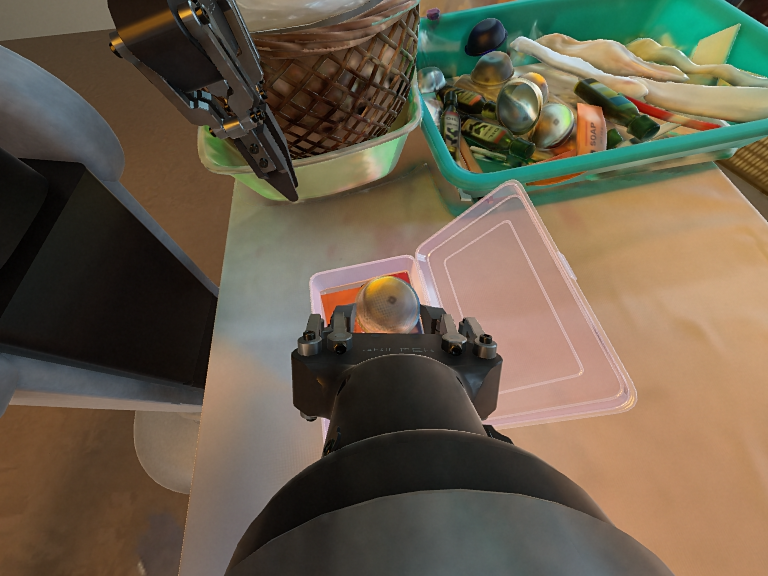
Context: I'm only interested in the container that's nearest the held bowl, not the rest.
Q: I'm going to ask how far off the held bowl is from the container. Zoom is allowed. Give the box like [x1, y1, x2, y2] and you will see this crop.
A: [270, 146, 700, 576]
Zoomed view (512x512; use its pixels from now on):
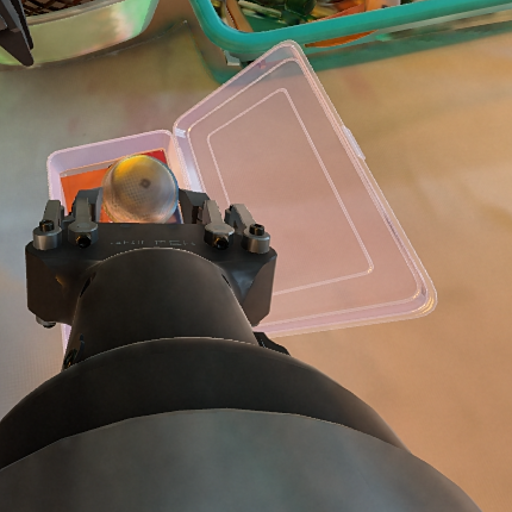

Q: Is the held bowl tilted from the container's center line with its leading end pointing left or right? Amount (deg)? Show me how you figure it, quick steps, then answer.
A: Leading end at (139, 191)
20 mm back along its center line: (141, 183)
If it were straight, that would be at (138, 180)
The difference has a component of 2.5 px right
At about 1.49 px/mm, that's 2.5 / 1.49 = 1.7 mm
Its top leans asin(1.7 / 20) = 5° that way, so its leading end points left
=> left, 5°

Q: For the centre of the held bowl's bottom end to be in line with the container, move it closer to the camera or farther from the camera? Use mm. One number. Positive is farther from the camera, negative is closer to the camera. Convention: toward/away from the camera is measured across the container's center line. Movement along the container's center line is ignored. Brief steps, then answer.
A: Leading end at (139, 191), container at (126, 231)
Gap along the axis ≈ 14.3 mm
Pushed straight in, it lands at (140, 198)
Its miss has a component of 29.2 px farther from the camera
Scale that way ≈ 1.28 px/mm
Offset = 29.2 / 1.28 = 22.8 mm
=> -22.8

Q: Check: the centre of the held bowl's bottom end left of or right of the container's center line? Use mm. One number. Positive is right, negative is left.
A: +16.3

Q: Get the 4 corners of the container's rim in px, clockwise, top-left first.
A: (48, 153), (169, 129), (227, 333), (68, 368)

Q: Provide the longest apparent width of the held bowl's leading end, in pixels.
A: 79 px

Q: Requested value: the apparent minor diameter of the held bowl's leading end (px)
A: 76 px

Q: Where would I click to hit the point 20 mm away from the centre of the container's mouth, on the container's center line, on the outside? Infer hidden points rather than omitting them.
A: (123, 224)

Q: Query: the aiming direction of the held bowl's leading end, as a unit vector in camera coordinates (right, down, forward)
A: [-0.04, 0.34, 0.94]
